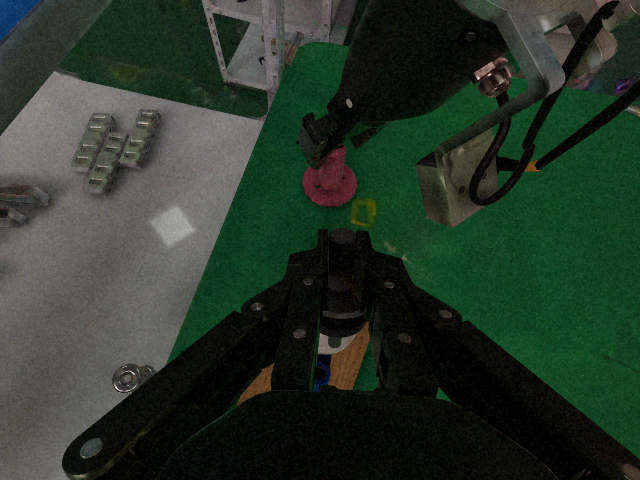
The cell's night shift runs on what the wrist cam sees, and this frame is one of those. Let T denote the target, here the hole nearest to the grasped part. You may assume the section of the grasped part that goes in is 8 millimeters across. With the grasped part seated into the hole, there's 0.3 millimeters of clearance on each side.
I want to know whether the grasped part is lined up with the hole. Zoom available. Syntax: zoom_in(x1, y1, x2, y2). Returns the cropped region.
zoom_in(270, 290, 370, 390)
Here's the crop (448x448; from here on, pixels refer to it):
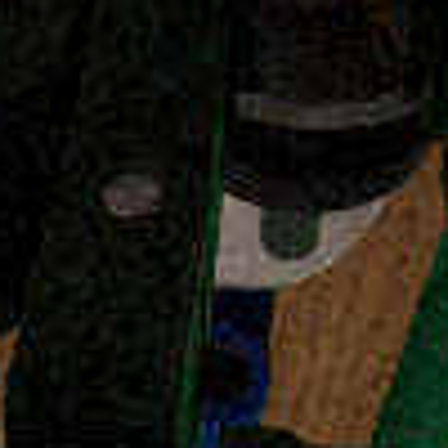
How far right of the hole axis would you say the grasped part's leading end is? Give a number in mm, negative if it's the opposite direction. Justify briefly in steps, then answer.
Leading end at (288, 240), hole at (214, 371)
Gap along the axis ≈ 33.1 mm
Pushed straight in, it lands at (258, 370)
Its miss has a component of 42.1 px right
Scale that way ≈ 6.73 px/mm
Offset = 42.1 / 6.73 = 6.3 mm
Final answer: +6.3
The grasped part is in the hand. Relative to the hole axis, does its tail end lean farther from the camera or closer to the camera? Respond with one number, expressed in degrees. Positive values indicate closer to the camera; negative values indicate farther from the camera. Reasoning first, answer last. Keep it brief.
Leading end at (288, 240)
30 mm back along its center line: (301, 82)
If it were straight, that would be at (322, 98)
The difference has a component of 12.5 px farther from the camera
At about 6.23 px/mm, that's 12.5 / 6.23 = 2.0 mm
Its tail end leans asin(2.0 / 30) = 4° that way, so its leading end points closer to the camera
Final answer: -4
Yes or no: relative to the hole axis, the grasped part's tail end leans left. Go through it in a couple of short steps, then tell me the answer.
Leading end at (288, 240)
30 mm back along its center line: (301, 82)
If it were straight, that would be at (322, 98)
The difference has a component of 23.3 px left
At about 8.11 px/mm, that's 23.3 / 8.11 = 2.9 mm
Its tail end leans asin(2.9 / 30) = 6° that way, so its leading end points right
Final answer: Yes
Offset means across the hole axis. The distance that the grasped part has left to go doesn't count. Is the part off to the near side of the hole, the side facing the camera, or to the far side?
far
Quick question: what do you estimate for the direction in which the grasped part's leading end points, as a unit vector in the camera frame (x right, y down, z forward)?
[-0.03, 0.83, 0.55]
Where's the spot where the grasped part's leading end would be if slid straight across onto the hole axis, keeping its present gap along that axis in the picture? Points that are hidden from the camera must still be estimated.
(241, 241)
